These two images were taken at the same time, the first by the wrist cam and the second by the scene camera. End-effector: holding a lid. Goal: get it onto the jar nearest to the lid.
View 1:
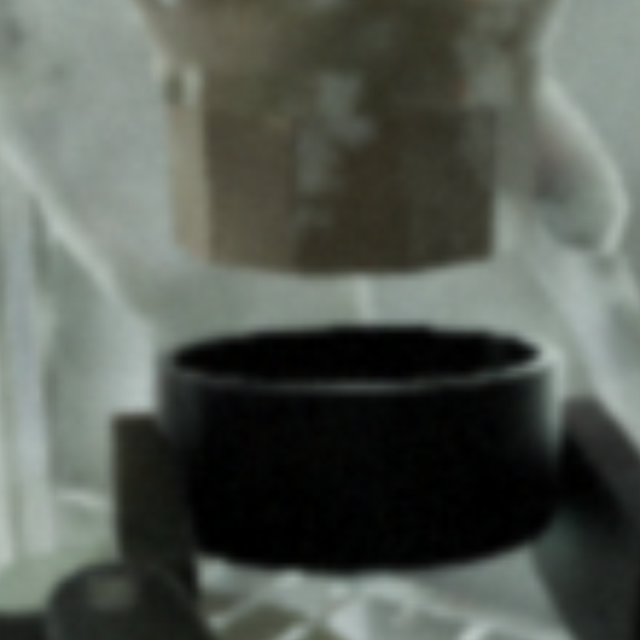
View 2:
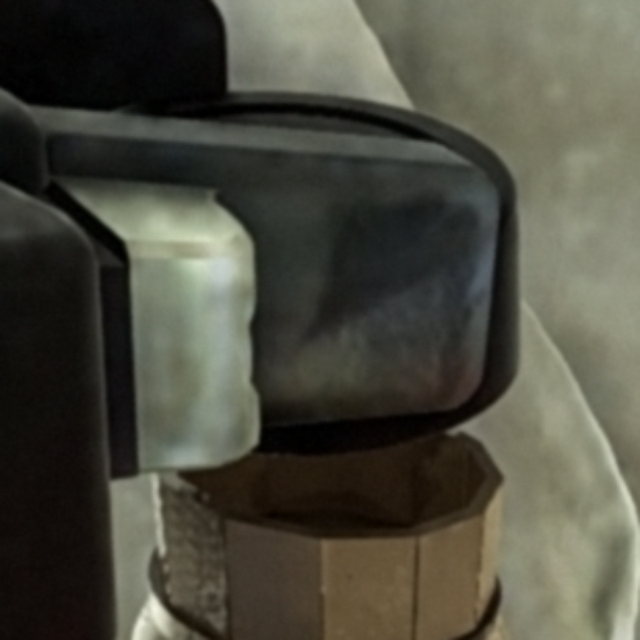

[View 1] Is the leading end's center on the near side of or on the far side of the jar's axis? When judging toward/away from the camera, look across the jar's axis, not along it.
near side

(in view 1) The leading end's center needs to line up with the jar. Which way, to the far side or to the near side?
far side

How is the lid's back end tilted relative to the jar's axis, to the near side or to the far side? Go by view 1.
near side

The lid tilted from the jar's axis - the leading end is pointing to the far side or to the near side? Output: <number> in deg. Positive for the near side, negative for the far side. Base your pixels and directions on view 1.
-11

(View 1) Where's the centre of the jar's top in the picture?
[354, 228]

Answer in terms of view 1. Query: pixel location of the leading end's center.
[356, 352]

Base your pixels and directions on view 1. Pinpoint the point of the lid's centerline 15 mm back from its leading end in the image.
[358, 486]

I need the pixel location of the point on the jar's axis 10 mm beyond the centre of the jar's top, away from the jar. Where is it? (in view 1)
[355, 316]

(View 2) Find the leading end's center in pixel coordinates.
[313, 347]

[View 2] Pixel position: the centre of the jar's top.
[332, 456]

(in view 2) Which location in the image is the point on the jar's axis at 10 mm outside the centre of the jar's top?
[333, 373]

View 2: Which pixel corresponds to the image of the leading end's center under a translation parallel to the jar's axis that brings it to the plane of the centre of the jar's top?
[314, 461]

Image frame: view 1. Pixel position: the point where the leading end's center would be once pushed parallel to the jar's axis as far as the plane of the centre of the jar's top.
[354, 234]
